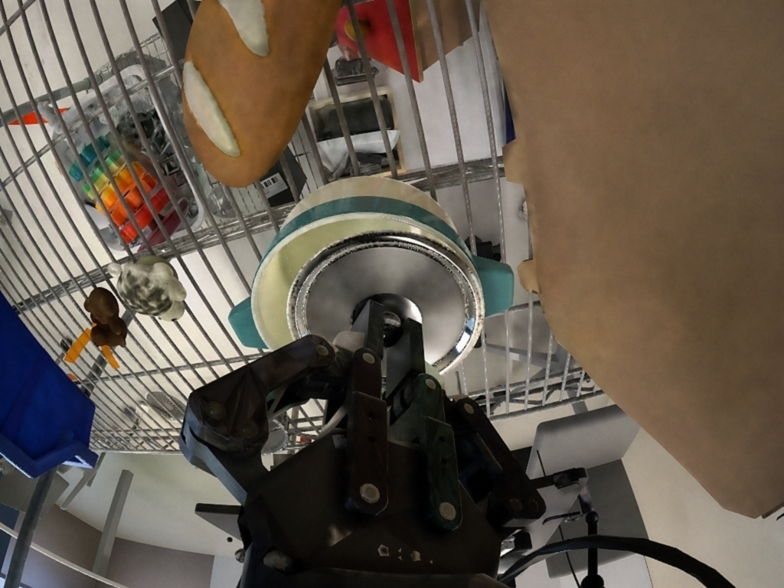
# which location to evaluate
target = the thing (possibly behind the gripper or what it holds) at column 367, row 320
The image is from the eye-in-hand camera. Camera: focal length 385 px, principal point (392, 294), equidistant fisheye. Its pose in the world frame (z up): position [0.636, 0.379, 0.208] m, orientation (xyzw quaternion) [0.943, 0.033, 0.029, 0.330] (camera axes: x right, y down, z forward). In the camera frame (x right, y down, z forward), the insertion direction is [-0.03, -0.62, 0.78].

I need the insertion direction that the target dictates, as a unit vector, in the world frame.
[0.00, 0.00, -1.00]
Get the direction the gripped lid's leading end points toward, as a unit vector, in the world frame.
[0.02, -0.09, -1.00]
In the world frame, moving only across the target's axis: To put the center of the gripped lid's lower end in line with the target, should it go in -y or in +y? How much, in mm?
-y, 8.7 mm
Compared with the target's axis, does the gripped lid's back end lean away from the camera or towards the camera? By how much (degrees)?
towards, 5°
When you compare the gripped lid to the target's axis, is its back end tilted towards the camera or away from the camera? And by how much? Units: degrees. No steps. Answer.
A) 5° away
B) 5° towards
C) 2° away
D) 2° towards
B
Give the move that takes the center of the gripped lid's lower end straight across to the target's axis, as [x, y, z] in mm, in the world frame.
[-9.2, -8.7, 0.0]
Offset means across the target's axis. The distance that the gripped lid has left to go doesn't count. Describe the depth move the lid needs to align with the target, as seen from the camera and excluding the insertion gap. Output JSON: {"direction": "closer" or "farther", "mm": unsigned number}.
{"direction": "farther", "mm": 8.1}
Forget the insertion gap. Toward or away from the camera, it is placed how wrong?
Too much toward the camera
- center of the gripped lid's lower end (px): (385, 318)
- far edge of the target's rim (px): (369, 389)
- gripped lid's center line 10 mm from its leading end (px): (385, 330)
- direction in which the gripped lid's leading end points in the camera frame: [-0.02, -0.55, 0.84]
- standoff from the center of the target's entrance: 7.1 mm
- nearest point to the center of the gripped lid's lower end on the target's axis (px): (366, 329)
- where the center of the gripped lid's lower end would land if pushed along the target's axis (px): (385, 308)
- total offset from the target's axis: 12.6 mm
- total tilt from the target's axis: 5°
